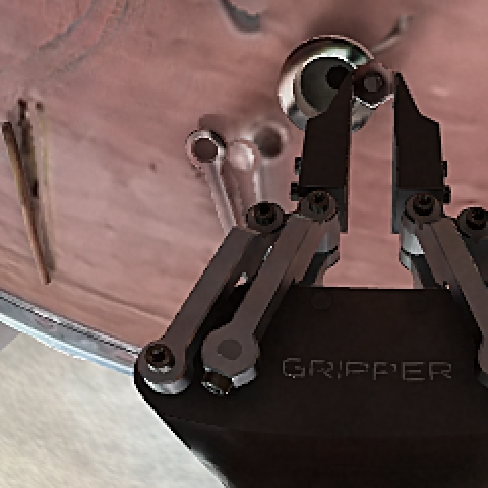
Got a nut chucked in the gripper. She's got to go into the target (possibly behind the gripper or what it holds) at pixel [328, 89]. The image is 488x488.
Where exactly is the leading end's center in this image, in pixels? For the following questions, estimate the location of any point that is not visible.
[372, 85]
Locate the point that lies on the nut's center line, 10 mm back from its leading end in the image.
[372, 82]
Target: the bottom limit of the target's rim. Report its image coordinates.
[328, 123]
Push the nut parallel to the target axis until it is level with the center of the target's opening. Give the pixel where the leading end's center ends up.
[373, 82]
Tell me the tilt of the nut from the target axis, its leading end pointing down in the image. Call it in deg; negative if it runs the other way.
16
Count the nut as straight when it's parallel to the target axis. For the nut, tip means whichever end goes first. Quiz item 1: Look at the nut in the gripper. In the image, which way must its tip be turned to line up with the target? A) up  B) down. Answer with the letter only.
A
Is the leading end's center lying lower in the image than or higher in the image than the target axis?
higher
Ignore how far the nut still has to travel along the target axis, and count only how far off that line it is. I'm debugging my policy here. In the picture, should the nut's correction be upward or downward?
Downward
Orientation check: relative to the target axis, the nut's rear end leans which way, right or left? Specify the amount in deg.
right, 2 deg
